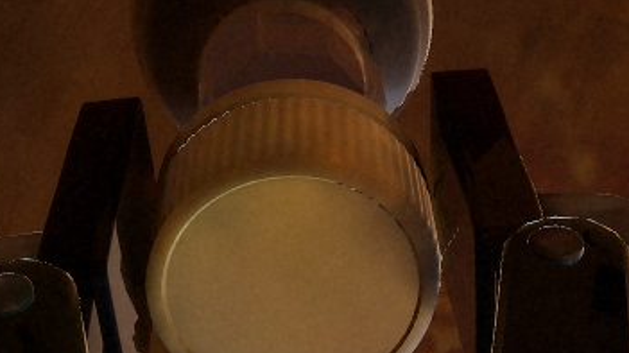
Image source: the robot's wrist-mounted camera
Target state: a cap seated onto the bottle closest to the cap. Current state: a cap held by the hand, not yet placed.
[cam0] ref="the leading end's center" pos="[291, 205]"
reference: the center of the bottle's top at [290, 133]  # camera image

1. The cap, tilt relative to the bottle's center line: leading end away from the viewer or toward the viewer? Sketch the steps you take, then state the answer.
If it were straight, the cap would be seen about 23° from end-on
It's seen about 29° from end-on
Its tail end leans 29 - 23 = 6° away from the viewer, so its leading end points toward the viewer
Answer: toward
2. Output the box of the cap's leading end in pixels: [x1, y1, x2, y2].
[155, 79, 427, 319]
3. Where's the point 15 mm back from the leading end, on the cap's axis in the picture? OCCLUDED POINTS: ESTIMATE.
[293, 271]
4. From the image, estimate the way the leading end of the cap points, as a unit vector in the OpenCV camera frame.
[-0.01, -0.47, 0.88]
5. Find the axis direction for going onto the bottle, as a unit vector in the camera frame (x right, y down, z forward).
[-0.01, -0.37, 0.93]
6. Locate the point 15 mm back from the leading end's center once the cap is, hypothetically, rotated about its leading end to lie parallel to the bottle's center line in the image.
[293, 259]
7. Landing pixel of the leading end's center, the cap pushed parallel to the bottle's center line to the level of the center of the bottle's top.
[289, 133]
